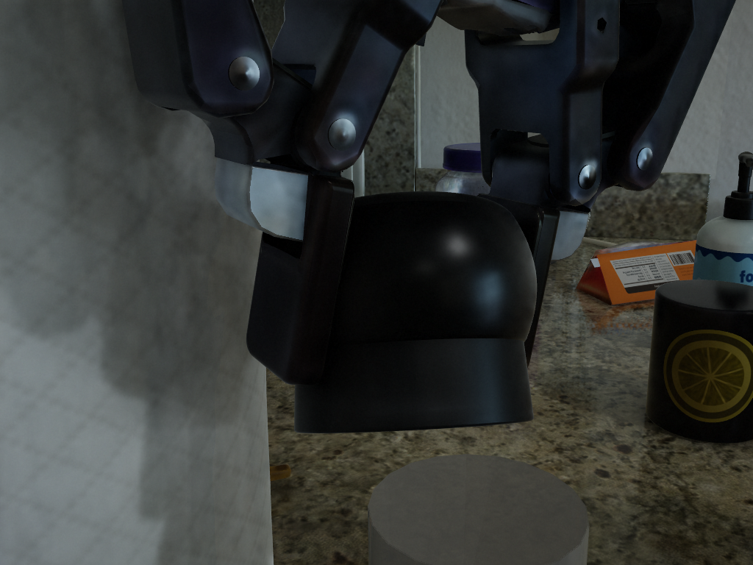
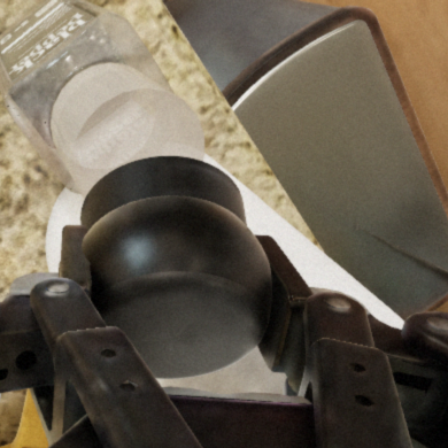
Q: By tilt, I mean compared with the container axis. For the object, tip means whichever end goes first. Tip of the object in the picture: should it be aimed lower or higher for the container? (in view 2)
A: lower
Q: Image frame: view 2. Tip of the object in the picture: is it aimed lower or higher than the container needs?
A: higher
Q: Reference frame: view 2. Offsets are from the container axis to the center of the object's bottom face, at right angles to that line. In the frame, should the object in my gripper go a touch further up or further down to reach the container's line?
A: up
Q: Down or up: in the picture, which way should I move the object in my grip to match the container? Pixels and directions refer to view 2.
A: up
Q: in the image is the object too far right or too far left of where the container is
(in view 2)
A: too far right
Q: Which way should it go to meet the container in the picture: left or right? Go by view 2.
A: Left
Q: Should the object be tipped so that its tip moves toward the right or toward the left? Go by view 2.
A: Its tip should move toward the left.
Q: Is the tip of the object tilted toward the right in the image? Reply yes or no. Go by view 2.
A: yes
